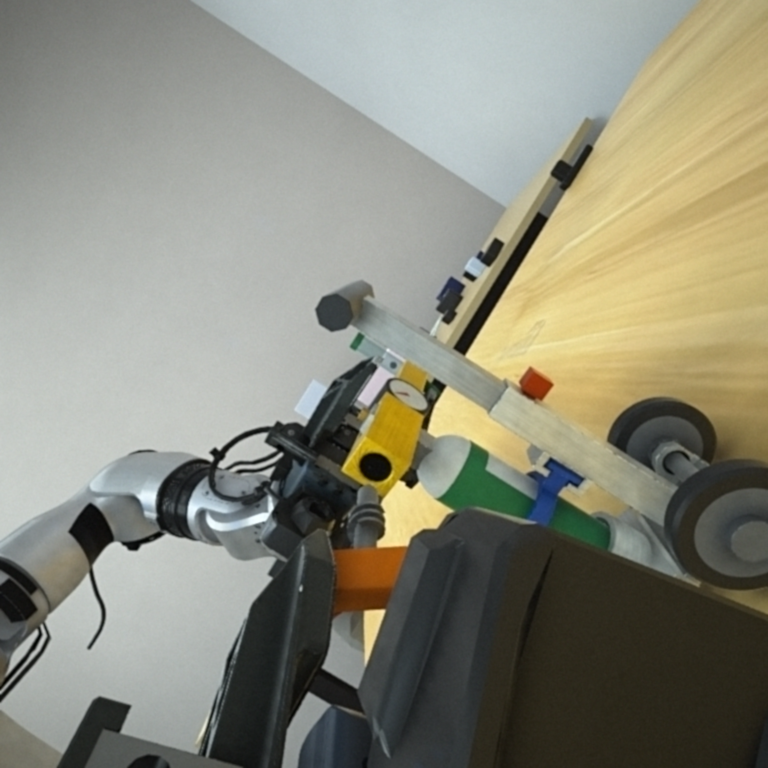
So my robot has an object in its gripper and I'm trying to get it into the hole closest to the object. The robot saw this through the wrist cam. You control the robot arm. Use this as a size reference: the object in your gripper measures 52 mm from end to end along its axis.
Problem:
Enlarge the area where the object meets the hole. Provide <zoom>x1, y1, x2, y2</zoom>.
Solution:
<zoom>290, 410, 440, 560</zoom>
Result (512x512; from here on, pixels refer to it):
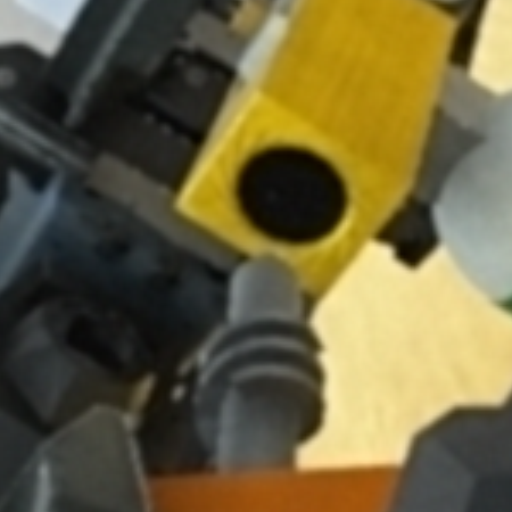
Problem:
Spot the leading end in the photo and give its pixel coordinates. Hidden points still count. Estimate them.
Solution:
[268, 260]
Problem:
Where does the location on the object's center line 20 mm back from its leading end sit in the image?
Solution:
[261, 385]
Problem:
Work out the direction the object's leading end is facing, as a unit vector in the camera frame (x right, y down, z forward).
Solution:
[0.00, -0.41, 0.91]
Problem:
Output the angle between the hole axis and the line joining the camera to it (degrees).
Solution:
34
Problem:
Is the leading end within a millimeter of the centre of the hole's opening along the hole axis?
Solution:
No
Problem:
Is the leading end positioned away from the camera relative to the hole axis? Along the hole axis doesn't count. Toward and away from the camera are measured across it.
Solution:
No
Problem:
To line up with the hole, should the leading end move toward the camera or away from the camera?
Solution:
Away
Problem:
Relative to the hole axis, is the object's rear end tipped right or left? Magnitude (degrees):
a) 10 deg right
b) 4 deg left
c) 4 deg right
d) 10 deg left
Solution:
a
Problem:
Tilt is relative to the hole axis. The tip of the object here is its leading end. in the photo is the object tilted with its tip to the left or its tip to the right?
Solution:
left
